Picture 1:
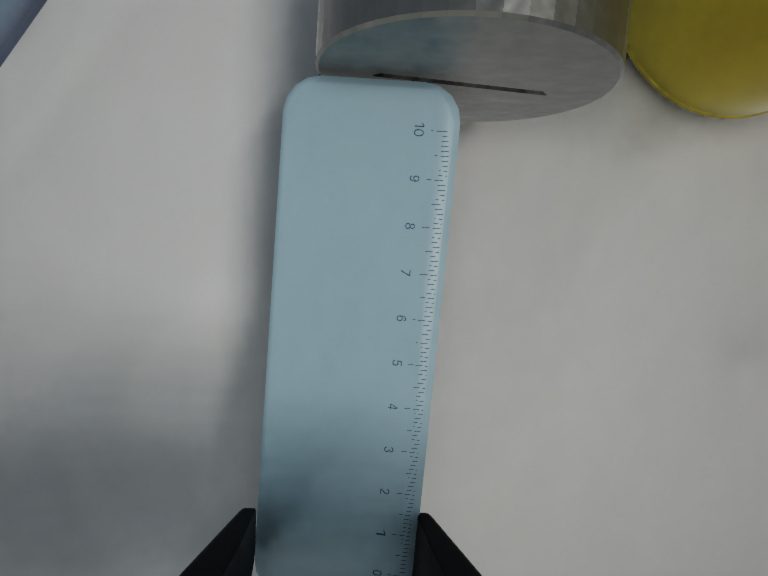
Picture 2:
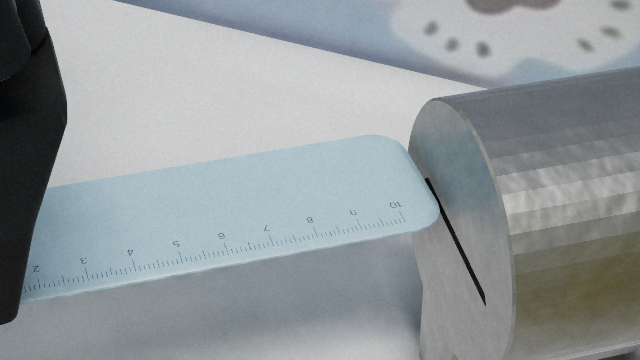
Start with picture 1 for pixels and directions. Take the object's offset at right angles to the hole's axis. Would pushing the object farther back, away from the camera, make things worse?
No
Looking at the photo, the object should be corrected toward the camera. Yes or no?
No
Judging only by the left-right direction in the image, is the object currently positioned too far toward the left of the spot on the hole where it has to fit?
Yes
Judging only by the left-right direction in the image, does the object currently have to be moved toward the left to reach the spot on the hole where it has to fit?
No
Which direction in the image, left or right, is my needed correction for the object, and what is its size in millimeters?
Right, 18.9 mm
